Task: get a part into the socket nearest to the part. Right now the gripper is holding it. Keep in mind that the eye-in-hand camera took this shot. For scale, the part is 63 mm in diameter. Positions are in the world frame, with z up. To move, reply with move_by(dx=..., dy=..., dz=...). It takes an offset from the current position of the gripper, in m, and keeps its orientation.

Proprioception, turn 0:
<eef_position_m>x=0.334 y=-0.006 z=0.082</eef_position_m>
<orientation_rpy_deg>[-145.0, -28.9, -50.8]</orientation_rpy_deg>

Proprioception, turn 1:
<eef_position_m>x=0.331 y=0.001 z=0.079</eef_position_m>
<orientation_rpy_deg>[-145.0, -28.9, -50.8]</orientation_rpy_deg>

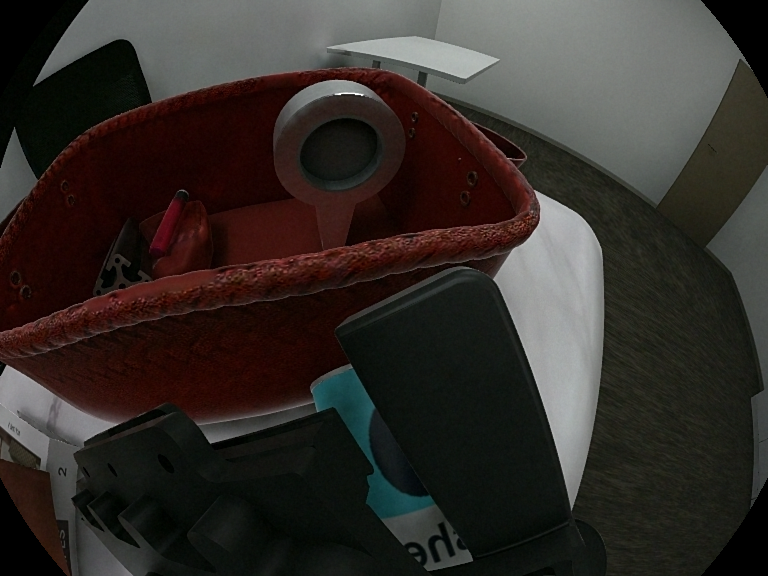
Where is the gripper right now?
x=0.331 y=0.001 z=0.079
